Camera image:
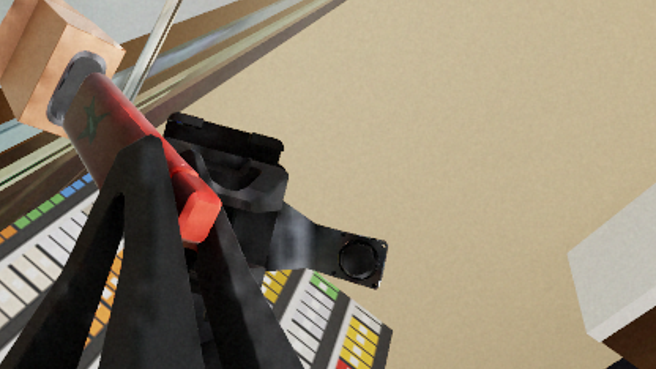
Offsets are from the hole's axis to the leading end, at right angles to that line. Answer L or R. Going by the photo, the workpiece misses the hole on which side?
L

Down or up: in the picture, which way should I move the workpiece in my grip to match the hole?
down
